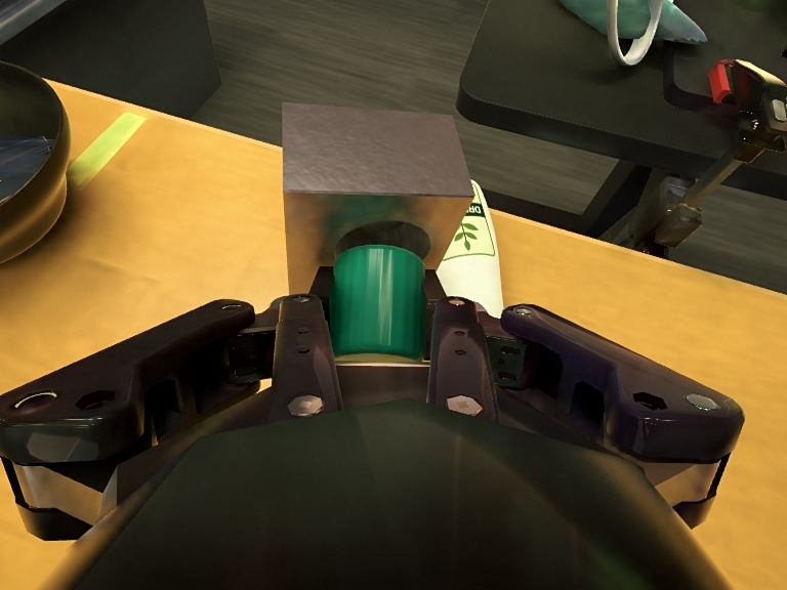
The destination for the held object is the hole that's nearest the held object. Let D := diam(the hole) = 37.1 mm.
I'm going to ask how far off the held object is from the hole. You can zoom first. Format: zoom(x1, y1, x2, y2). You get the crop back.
zoom(260, 170, 470, 380)
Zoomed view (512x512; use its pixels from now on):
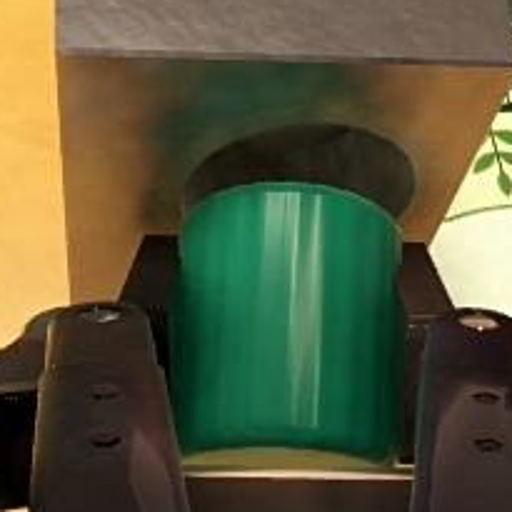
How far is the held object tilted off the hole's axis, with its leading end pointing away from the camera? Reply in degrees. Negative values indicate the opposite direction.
-5
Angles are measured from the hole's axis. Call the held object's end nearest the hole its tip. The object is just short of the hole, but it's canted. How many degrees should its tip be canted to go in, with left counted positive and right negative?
+9°
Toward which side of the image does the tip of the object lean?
Right
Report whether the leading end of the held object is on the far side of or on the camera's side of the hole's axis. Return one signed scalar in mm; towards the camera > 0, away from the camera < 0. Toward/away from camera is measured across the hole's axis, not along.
-1.1
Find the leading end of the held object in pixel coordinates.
[291, 231]
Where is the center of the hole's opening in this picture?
[299, 198]
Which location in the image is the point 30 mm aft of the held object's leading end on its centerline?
[283, 416]
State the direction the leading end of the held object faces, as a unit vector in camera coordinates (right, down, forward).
[0.03, -0.92, 0.38]
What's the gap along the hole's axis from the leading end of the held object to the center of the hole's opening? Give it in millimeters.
5.2 mm
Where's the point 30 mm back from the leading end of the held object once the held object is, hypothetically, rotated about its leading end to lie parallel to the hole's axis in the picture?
[315, 408]
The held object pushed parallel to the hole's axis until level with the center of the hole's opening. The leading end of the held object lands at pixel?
[287, 203]
